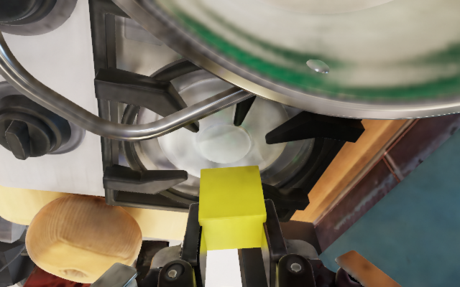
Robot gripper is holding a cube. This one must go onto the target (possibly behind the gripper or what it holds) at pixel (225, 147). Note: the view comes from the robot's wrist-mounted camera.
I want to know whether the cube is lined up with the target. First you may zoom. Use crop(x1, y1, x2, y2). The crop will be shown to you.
crop(170, 70, 360, 260)
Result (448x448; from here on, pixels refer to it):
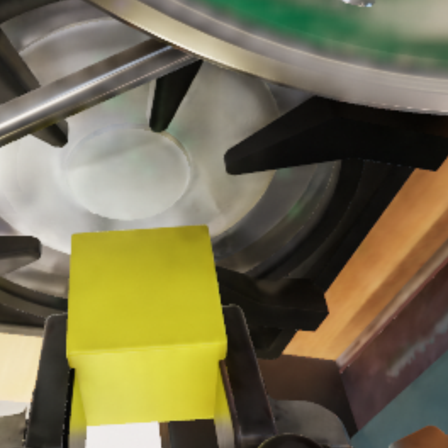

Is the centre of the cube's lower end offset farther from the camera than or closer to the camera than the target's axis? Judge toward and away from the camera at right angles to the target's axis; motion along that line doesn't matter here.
Farther

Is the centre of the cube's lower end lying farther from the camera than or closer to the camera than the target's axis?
Farther

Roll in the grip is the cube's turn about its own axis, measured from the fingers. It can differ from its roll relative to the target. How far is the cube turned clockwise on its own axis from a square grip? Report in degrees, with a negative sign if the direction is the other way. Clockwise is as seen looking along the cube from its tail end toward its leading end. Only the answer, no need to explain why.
-1

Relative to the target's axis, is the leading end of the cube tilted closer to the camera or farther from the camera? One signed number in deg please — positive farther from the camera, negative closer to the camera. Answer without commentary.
-1

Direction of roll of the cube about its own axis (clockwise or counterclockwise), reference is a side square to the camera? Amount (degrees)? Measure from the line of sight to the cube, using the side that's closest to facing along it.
0°

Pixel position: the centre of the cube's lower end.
[142, 270]

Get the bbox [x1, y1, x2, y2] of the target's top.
[69, 135, 188, 222]

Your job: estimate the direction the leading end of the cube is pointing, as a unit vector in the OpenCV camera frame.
[-0.05, -0.69, 0.73]

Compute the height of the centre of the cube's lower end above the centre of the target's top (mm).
22 mm

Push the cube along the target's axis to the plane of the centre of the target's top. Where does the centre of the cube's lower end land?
[137, 201]

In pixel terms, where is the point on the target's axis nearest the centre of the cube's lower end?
[133, 250]
